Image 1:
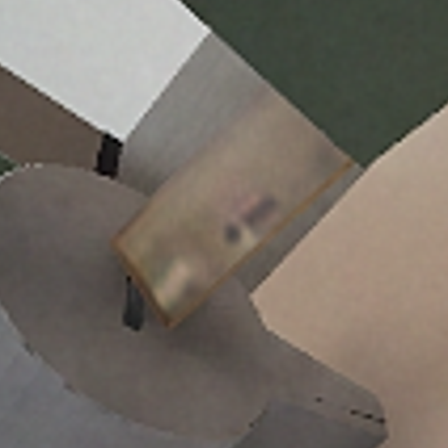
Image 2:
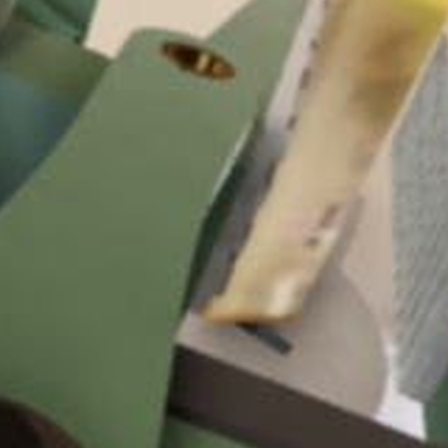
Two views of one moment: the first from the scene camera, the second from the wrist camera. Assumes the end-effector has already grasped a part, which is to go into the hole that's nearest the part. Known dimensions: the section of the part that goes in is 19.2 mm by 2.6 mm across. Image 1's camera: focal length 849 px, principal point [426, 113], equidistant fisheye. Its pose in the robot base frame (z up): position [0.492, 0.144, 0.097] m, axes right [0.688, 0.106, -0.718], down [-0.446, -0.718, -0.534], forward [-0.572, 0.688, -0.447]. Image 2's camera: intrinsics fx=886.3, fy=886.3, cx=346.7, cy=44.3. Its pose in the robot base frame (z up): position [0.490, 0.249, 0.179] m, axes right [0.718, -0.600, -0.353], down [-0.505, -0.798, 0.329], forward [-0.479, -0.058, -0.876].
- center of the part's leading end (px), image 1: [138, 286]
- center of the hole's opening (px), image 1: [136, 289]
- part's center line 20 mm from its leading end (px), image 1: [215, 210]
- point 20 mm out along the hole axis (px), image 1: [203, 209]
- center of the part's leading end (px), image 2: [244, 319]
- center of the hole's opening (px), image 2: [245, 322]
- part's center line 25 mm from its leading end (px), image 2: [292, 216]
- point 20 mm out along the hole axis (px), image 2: [281, 248]
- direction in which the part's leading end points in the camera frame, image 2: [-0.38, 0.85, 0.36]
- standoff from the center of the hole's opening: 0.7 mm
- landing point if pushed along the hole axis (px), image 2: [243, 321]
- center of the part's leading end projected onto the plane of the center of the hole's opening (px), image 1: [136, 288]
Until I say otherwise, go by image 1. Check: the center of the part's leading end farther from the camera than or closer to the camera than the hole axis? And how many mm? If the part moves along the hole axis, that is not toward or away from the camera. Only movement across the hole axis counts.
0.3 mm farther
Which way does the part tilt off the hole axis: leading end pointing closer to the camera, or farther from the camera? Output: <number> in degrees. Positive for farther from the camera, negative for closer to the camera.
-4
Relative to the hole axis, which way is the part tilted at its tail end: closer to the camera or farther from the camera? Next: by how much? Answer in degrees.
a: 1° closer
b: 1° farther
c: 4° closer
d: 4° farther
d
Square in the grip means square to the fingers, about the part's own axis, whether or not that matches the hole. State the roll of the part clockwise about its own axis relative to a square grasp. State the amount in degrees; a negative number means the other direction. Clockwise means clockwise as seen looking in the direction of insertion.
-26
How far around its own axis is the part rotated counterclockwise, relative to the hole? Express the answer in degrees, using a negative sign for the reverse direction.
41
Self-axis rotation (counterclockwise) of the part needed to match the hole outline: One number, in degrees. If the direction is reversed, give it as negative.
-41
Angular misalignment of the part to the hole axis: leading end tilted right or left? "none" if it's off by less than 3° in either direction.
left
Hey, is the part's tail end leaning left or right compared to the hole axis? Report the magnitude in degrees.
5° right
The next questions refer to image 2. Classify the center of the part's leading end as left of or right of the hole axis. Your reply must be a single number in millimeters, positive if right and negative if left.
-0.3
